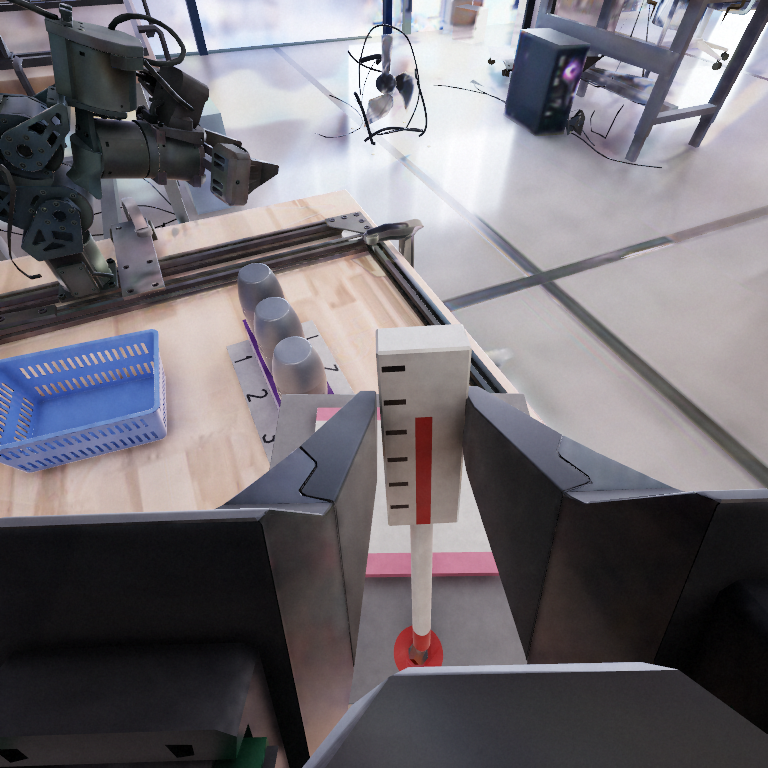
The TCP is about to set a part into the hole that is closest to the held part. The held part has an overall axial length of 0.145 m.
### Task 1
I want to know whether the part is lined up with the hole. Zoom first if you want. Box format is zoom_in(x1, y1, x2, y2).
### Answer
zoom_in(370, 600, 470, 700)
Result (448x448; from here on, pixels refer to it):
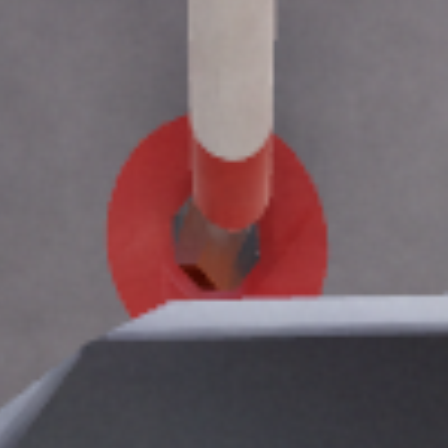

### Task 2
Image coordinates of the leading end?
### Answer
(231, 207)

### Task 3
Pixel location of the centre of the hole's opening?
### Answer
(216, 236)

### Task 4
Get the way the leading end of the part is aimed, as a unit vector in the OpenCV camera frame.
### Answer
[0.05, 0.81, 0.58]

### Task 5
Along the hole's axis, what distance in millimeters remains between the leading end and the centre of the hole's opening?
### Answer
Unclear from nearly end-on: about 16 to 39 mm. A side view would settle it.

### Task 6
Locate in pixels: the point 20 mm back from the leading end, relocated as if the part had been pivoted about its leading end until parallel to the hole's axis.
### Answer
(250, 166)

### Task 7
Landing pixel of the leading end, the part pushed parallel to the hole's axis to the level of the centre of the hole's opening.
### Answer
(216, 240)

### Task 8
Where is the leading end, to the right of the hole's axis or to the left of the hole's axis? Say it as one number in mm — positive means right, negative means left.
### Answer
0

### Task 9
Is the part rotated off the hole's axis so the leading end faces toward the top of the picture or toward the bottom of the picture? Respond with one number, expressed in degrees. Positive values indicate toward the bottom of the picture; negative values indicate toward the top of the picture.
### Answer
+14.8

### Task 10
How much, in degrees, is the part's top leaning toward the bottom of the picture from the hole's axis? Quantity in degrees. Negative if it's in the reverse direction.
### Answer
-14.8

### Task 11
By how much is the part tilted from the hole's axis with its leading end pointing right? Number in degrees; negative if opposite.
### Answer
+3.6

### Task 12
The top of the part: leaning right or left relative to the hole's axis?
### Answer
Left

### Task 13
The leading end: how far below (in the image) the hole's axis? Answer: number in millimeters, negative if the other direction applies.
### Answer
0
